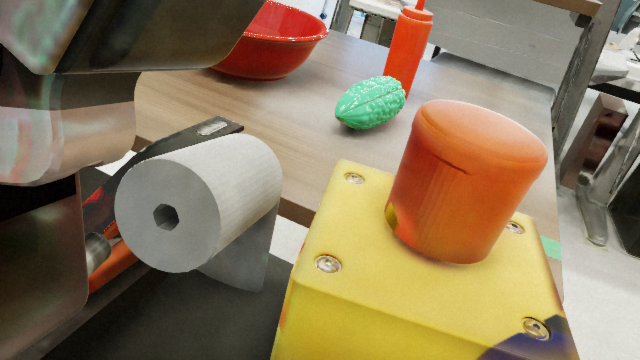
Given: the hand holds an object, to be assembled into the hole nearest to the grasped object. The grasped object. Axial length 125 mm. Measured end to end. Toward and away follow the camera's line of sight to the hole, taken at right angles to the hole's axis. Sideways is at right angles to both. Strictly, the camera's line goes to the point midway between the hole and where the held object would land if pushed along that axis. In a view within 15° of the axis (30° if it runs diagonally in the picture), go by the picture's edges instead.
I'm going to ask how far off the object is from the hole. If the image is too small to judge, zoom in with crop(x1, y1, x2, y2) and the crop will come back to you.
crop(60, 130, 260, 330)
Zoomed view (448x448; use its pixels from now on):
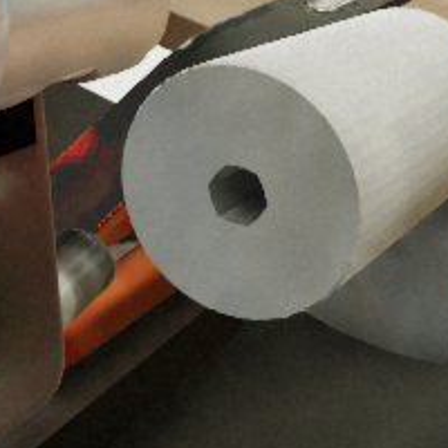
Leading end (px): (87, 255)
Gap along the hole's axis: 30 mm
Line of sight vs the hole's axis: 36°
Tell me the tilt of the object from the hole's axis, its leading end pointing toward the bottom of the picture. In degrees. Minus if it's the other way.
-12
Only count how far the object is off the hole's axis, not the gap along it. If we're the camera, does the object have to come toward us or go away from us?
away from us
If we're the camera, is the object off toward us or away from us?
toward us
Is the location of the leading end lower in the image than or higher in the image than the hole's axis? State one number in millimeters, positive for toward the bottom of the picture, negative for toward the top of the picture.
-2
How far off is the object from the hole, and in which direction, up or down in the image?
2 mm up
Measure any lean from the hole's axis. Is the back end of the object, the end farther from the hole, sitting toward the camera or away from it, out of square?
Away from it
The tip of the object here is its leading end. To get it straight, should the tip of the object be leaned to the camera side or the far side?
Lean it 7° to the far side.
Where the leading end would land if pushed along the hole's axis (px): (259, 168)
